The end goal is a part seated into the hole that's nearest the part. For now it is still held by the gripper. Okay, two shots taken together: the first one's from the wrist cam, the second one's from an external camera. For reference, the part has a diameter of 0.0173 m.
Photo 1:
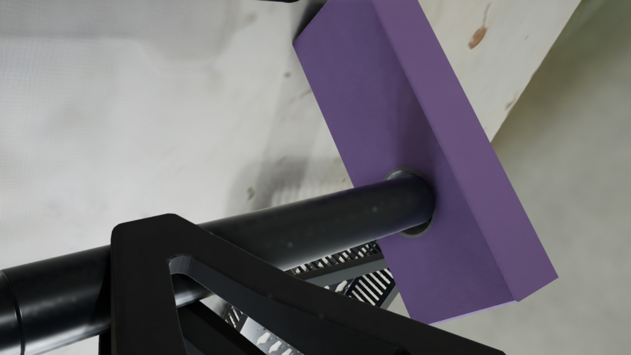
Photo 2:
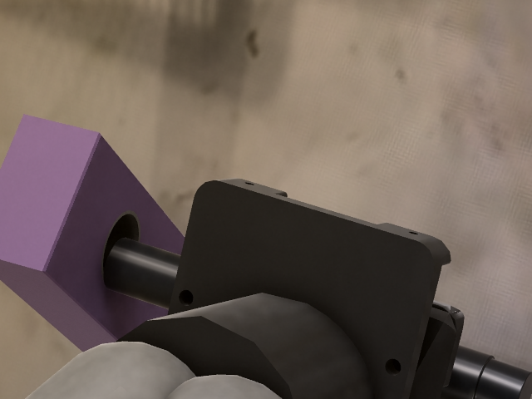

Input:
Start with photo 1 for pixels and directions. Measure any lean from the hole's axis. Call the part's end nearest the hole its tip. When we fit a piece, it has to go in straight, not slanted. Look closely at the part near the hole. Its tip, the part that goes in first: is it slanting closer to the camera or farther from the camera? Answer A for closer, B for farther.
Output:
B
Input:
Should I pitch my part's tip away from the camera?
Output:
No.
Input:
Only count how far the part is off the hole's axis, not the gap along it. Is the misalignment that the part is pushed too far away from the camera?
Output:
No
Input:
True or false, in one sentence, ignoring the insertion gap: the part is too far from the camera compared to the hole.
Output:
False, it is not too far from the camera.
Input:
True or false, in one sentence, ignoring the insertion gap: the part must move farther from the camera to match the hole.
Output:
True, it must move farther from the camera.
